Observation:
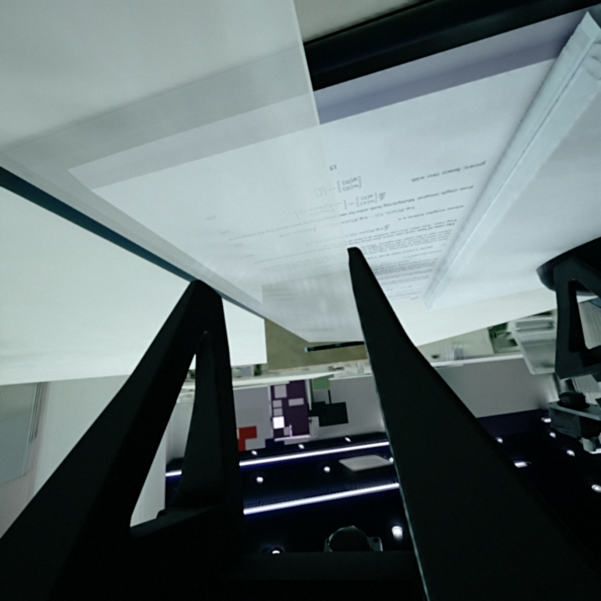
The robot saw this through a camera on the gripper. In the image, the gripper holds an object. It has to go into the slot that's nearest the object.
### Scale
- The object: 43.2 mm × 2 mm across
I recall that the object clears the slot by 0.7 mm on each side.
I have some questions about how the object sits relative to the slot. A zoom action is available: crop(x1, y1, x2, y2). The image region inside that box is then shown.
crop(240, 260, 370, 390)
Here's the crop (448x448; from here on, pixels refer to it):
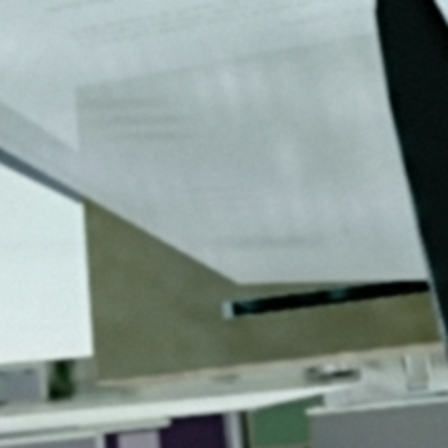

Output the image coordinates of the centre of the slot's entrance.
[328, 296]

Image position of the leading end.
[334, 276]

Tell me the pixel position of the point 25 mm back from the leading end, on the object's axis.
[319, 261]

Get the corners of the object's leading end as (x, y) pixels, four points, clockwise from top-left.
[238, 274], [435, 269], [435, 279], [238, 283]

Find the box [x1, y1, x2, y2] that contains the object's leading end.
[238, 269, 435, 283]

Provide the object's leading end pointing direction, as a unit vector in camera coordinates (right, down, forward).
[0.23, 0.25, 0.94]

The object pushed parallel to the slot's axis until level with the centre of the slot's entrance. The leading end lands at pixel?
[336, 278]

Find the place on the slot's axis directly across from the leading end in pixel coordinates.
[327, 295]

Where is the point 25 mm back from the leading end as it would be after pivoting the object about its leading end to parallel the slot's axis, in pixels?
[317, 261]

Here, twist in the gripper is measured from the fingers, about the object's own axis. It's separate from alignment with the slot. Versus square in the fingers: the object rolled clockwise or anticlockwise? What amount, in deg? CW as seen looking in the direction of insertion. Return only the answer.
Clockwise, 7°

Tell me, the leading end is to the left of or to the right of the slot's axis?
Right

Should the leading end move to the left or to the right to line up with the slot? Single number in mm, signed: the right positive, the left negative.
-1.9

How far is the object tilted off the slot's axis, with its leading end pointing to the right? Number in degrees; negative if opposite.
-1

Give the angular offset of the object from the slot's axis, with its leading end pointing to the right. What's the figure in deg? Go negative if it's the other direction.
-1

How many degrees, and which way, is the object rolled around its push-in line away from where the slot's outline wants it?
6° clockwise.

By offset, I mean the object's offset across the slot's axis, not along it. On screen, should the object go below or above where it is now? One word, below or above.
below

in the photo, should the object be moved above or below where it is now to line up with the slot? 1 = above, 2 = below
2

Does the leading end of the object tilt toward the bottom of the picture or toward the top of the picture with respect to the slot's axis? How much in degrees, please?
0°
